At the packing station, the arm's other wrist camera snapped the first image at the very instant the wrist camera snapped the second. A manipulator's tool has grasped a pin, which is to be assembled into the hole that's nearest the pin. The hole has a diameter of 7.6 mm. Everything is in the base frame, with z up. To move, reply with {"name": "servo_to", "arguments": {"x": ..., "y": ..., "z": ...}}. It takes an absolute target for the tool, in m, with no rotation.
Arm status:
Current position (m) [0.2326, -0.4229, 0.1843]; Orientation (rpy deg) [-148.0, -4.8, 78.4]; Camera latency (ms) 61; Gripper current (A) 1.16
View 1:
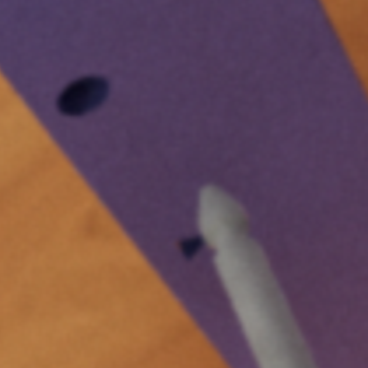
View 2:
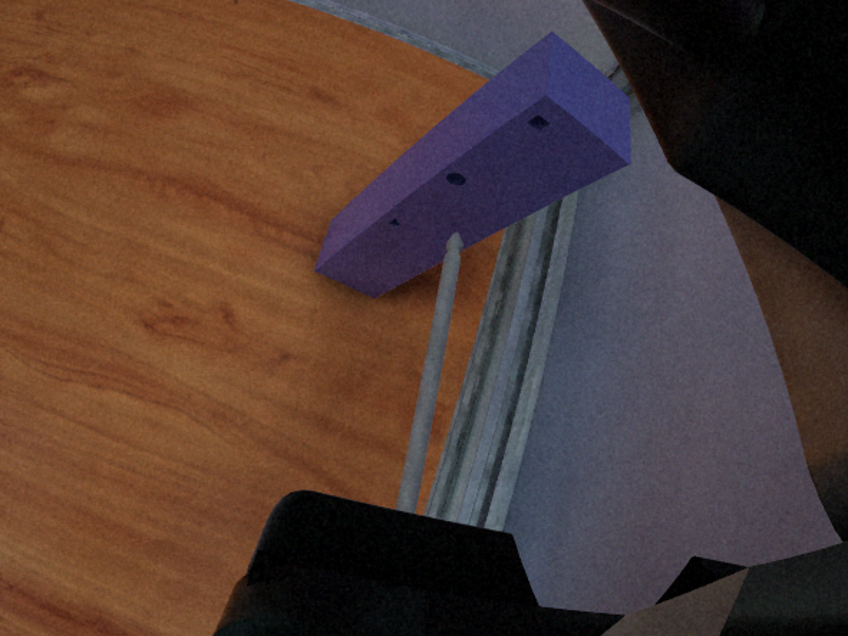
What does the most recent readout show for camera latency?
61 ms
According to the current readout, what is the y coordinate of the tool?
-0.4229
